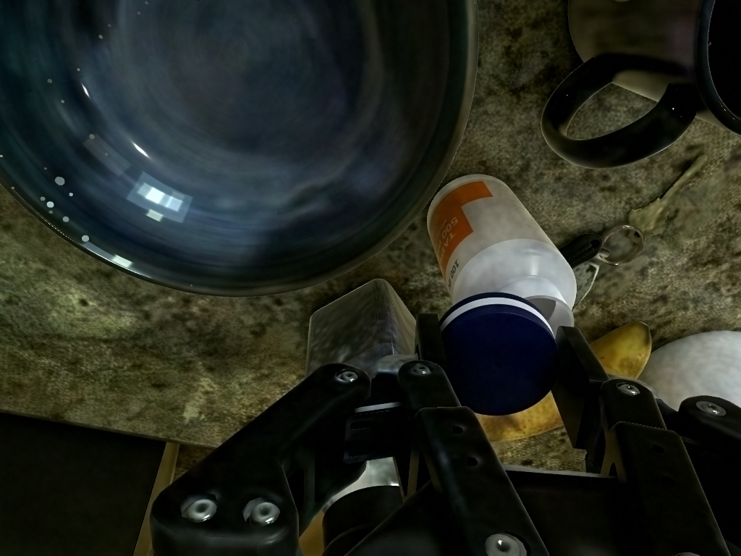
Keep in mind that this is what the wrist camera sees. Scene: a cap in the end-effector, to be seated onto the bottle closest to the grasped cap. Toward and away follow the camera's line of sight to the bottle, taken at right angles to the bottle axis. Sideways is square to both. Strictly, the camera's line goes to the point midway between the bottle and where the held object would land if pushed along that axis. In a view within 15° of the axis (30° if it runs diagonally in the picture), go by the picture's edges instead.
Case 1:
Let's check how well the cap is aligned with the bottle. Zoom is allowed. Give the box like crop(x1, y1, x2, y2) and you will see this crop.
crop(250, 130, 600, 480)
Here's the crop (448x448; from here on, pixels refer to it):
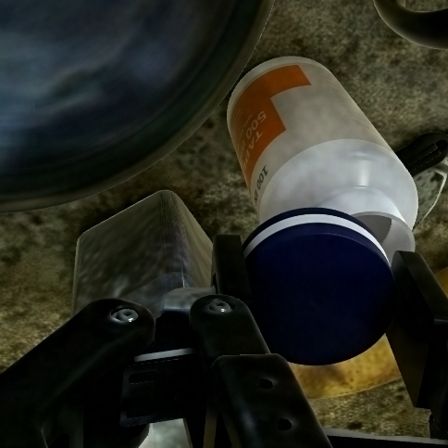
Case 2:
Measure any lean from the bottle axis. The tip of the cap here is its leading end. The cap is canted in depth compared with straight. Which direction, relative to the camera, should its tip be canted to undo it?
Toward the camera
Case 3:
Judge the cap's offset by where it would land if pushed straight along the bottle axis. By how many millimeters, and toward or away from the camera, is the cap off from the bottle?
15.2 mm toward the camera.
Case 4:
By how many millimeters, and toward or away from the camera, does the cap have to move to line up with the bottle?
15.2 mm away from the camera.
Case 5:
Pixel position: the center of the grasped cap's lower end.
(309, 274)
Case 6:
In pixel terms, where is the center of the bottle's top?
(361, 256)
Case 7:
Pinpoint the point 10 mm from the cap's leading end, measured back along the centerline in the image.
(314, 295)
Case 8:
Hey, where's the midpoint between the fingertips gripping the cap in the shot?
(308, 273)
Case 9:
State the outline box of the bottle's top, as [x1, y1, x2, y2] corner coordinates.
[307, 211, 415, 297]
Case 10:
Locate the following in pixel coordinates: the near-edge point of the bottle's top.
(343, 216)
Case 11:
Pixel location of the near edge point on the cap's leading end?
(280, 212)
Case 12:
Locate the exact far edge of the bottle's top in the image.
(377, 292)
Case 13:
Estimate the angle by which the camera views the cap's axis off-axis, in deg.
32
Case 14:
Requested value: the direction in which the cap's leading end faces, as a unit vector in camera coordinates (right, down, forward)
[0.10, -0.40, 0.91]
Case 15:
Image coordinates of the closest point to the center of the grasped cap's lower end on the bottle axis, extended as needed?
(379, 291)
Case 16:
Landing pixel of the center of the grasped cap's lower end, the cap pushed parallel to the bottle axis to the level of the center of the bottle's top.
(295, 240)
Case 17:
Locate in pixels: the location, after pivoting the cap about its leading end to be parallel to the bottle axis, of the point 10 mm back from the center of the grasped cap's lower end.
(319, 299)
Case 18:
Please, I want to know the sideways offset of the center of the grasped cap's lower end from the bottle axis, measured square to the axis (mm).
21.3
